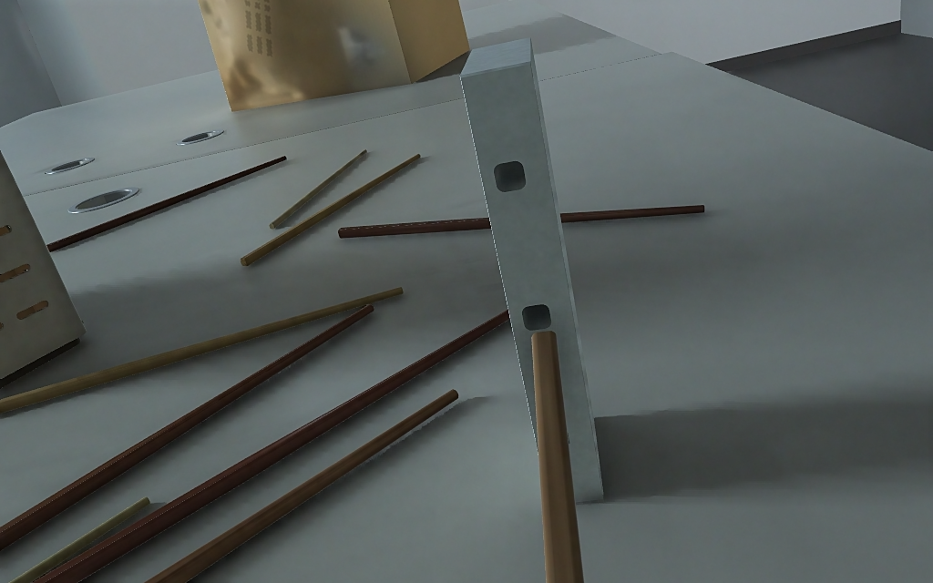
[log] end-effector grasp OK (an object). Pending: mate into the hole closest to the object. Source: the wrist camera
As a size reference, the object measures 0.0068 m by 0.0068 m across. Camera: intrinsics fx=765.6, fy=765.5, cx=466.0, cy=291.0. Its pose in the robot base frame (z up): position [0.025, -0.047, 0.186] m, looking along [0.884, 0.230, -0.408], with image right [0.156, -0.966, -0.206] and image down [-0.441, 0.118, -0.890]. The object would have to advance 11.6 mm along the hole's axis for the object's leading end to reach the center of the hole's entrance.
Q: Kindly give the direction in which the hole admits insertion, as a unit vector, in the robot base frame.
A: [1.00, 0.08, 0.00]

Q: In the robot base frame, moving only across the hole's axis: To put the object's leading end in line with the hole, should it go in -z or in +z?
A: +z

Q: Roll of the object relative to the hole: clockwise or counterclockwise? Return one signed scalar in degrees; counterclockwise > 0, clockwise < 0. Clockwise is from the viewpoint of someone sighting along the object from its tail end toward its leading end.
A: -2

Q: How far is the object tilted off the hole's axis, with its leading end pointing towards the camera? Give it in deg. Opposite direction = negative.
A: 4

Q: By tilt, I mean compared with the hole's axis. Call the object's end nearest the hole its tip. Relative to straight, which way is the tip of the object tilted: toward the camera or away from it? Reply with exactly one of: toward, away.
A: toward

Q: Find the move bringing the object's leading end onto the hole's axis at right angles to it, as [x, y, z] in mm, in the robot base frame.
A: [-0.2, 1.9, 1.4]

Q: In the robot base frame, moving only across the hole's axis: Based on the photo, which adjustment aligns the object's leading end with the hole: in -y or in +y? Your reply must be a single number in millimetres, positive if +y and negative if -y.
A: 1.9

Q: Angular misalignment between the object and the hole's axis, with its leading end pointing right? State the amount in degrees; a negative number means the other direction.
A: -2

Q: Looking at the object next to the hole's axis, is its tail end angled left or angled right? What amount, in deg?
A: Right, 2°

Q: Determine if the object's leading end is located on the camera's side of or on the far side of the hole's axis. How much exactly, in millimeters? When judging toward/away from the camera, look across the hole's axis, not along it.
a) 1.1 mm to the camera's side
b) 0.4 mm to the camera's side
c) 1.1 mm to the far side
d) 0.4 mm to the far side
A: c

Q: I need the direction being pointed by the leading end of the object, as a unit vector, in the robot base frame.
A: [0.99, 0.10, 0.07]

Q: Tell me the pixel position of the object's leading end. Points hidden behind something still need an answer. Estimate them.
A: x=544, y=340

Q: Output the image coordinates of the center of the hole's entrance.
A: x=536, y=317

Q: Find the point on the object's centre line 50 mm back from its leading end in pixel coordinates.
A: x=555, y=465

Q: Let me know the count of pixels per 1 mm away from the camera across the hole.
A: 3.1

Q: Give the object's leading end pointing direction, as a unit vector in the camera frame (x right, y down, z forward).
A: [0.04, -0.49, 0.87]

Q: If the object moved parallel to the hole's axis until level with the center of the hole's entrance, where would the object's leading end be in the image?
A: x=543, y=320

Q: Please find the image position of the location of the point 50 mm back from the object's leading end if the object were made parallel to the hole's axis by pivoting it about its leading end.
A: x=548, y=453
